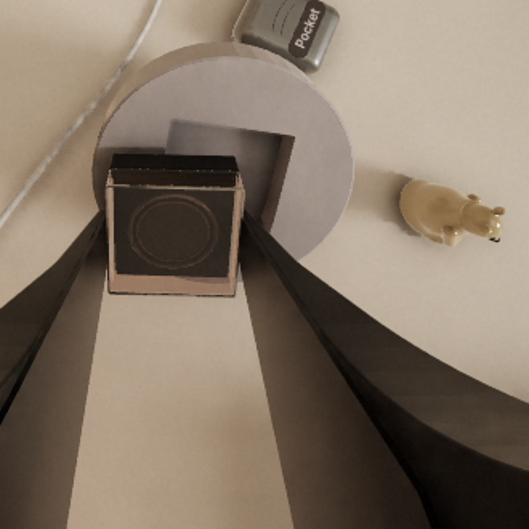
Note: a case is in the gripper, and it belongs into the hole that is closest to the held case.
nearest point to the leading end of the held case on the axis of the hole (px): (223, 187)
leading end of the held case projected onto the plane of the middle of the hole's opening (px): (172, 198)

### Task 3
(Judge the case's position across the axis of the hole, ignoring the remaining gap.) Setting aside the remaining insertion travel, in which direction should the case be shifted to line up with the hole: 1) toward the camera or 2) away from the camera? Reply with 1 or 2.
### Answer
1

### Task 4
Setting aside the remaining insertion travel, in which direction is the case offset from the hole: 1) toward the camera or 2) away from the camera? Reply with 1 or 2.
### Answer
2
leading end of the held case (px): (172, 205)

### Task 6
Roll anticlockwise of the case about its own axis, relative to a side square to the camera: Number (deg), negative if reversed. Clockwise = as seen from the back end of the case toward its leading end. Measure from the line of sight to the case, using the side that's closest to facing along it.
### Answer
-3
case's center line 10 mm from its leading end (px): (172, 225)

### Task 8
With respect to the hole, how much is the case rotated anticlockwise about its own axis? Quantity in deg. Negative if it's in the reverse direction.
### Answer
8
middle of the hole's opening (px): (222, 181)

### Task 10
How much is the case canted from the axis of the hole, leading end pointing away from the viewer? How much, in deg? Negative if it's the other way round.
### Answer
0
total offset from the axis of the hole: 19.2 mm
